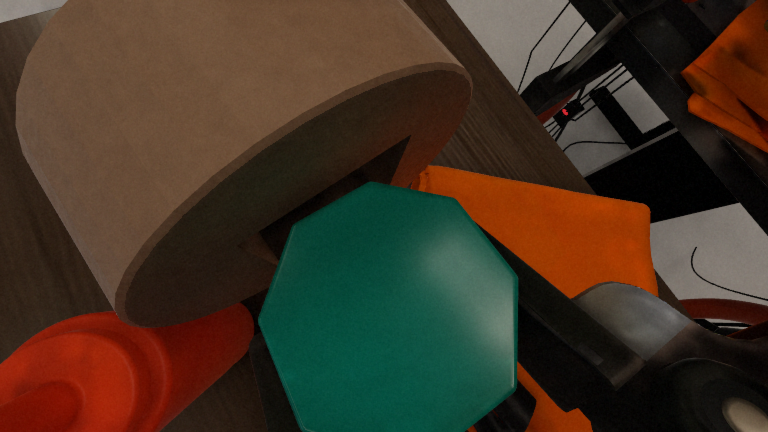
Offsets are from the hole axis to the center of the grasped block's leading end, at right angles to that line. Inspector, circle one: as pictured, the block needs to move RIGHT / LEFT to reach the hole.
Right

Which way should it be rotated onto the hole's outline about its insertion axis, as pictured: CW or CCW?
CW

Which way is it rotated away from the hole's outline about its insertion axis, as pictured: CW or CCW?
CCW

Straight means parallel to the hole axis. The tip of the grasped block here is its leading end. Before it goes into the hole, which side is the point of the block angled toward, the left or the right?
It's angled toward the right.

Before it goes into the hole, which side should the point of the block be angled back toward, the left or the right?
It should be angled back toward the left.

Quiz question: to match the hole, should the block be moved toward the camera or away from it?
Away from it

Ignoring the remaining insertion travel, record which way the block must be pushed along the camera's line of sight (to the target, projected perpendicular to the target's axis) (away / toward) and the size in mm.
Away, 9.2 mm

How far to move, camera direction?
9.2 mm away from the camera.

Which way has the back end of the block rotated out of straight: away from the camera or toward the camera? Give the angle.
Toward the camera, 13°

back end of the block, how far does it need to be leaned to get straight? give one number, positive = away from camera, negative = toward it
+13°

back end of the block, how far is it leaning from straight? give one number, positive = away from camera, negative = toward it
-13°
